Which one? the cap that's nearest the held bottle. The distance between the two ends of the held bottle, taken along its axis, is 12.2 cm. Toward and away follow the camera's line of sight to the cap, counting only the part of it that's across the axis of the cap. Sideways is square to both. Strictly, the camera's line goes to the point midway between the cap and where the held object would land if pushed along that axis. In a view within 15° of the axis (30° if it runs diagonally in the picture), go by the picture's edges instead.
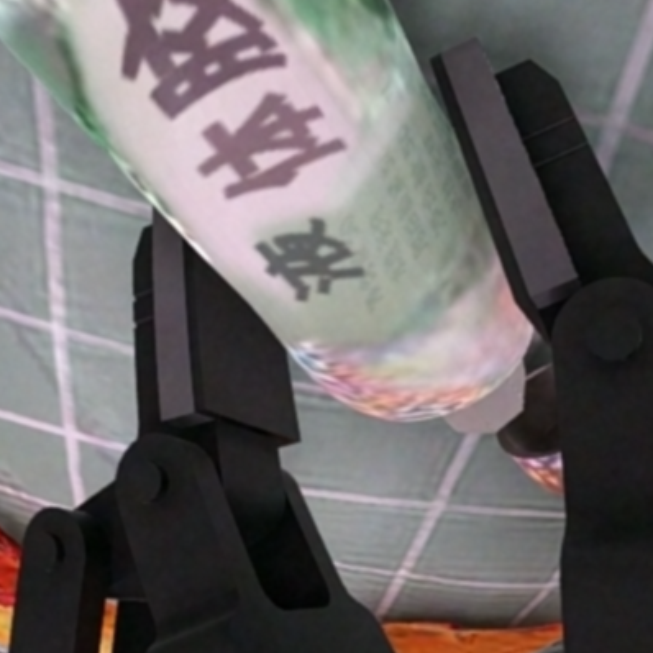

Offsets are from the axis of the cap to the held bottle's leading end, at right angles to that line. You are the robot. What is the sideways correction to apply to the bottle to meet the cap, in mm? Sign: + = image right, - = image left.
+7.3 mm
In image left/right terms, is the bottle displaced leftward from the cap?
Yes
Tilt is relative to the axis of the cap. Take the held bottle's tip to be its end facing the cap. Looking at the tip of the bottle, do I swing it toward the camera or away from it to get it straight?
Toward
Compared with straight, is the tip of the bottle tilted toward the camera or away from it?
The tip is tilted 9° away from the camera.
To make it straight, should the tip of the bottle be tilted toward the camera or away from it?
The tip should be tilted 9° toward the camera.
